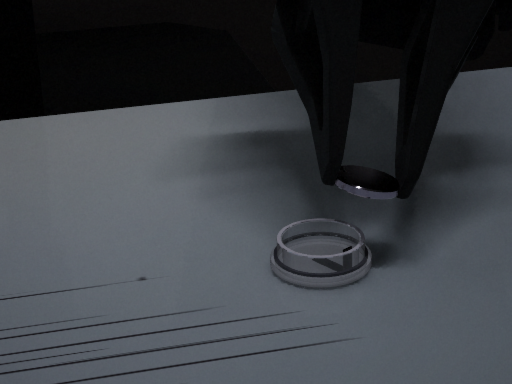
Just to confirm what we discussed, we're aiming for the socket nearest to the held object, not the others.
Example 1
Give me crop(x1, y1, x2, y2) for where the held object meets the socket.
crop(212, 70, 512, 370)
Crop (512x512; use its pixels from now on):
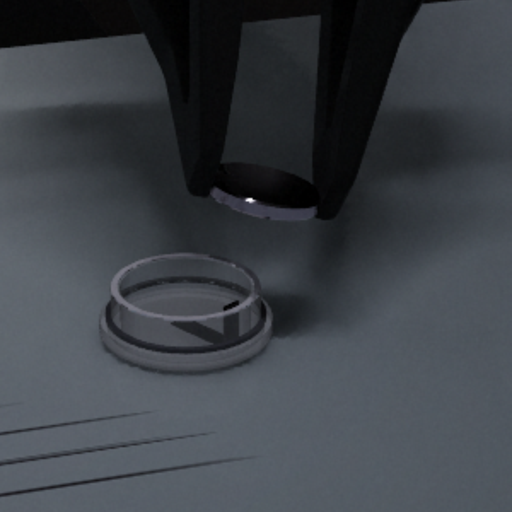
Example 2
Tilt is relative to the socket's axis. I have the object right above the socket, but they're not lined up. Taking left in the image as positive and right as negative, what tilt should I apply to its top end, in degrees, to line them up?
12°
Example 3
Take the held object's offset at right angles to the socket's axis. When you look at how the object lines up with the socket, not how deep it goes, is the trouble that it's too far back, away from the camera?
Yes
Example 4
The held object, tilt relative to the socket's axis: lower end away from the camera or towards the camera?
towards
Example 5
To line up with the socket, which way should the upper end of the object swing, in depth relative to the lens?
Toward the lens
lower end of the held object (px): [260, 201]
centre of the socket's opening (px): [185, 285]
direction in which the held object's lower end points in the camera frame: [-0.18, 0.92, 0.34]
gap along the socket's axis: 14 mm
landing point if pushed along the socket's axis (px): [259, 273]
